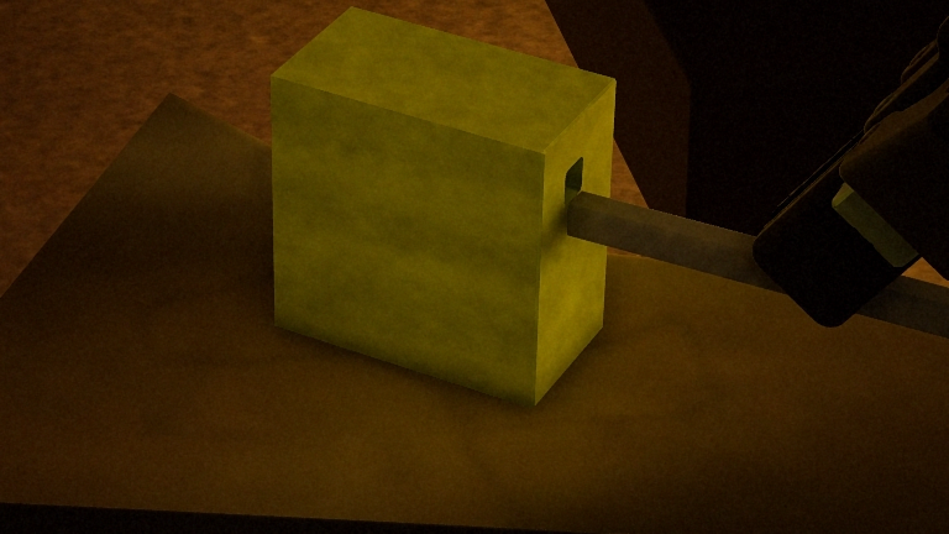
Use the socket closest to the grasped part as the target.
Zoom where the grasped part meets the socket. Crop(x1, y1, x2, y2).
crop(520, 110, 710, 300)
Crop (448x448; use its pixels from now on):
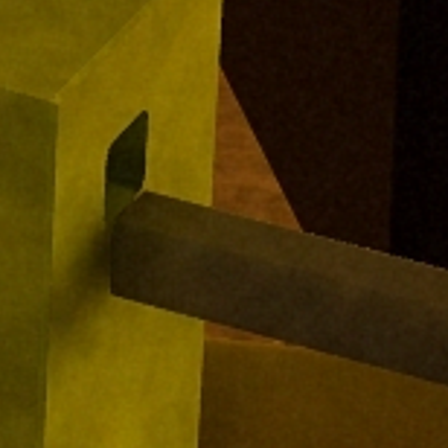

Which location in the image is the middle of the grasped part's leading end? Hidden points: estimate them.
(129, 243)

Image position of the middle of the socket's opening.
(125, 167)

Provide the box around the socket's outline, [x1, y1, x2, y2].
[102, 104, 148, 230]

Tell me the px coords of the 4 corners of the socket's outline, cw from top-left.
(148, 104), (144, 185), (102, 230), (106, 148)

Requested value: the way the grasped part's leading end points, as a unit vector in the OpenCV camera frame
[-0.89, -0.25, 0.38]

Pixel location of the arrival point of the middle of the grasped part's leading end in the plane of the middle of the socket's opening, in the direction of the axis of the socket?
(113, 238)

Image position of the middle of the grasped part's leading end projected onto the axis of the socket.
(142, 172)

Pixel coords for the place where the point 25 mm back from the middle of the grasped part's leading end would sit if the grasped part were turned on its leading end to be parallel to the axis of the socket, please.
(416, 327)

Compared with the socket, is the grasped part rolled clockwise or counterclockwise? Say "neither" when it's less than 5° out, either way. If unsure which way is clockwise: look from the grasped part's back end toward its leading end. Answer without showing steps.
neither

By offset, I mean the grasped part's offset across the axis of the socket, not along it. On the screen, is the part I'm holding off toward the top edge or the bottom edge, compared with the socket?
bottom

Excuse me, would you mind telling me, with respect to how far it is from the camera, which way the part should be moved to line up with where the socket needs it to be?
Nearer the camera
